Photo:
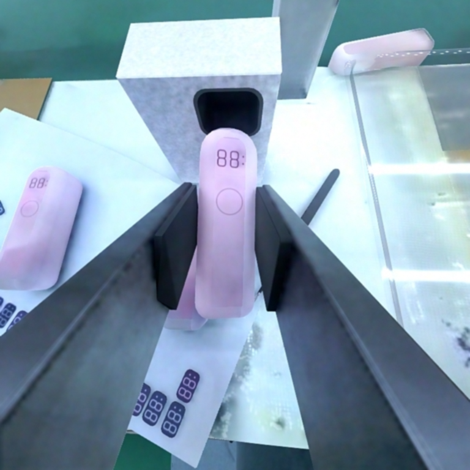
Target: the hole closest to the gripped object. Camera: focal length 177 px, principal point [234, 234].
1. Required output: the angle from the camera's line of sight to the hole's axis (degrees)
41°

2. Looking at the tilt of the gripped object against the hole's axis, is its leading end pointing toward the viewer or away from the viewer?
Toward

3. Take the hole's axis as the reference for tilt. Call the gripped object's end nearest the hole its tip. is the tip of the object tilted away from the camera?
no

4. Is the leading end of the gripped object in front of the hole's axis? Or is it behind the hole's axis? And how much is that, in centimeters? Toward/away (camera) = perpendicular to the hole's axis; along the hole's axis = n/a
Behind, 0.77 cm

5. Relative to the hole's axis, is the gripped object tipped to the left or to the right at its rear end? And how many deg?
Right, 1°

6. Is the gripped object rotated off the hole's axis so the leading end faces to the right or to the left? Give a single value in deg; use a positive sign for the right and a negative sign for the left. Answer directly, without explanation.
-1

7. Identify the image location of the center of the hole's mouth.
[229, 116]

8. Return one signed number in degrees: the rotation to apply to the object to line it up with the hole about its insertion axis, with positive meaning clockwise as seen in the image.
-13

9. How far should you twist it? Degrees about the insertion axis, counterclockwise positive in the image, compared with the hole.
+13

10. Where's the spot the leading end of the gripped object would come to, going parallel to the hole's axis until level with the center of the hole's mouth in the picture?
[228, 128]

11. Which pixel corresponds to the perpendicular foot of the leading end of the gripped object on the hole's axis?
[228, 124]

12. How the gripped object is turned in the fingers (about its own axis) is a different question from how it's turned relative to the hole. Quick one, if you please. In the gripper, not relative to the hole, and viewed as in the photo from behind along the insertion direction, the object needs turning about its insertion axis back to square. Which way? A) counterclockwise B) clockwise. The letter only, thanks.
A

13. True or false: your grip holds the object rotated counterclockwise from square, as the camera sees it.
False

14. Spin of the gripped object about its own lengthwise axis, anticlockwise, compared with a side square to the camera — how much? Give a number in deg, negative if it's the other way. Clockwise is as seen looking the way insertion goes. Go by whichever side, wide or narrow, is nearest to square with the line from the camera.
-7

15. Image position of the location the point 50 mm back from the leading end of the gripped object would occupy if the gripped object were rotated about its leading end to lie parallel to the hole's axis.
[223, 221]

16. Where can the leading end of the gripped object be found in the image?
[228, 136]

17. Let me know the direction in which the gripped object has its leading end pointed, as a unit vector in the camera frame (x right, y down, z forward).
[0.03, -1.00, 0.05]

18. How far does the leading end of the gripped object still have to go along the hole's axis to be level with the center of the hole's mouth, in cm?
0.58 cm

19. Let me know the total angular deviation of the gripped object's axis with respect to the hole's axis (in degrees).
12°
